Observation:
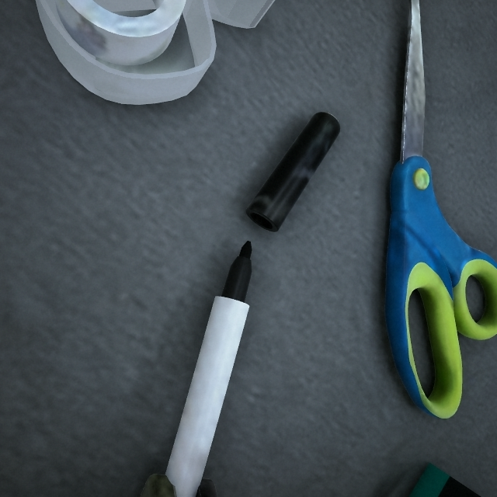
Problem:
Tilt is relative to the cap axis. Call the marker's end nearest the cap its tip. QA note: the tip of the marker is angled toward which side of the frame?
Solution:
Left
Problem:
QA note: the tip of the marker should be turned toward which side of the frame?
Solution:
Right
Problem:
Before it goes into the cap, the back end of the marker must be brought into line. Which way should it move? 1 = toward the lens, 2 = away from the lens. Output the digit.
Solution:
2
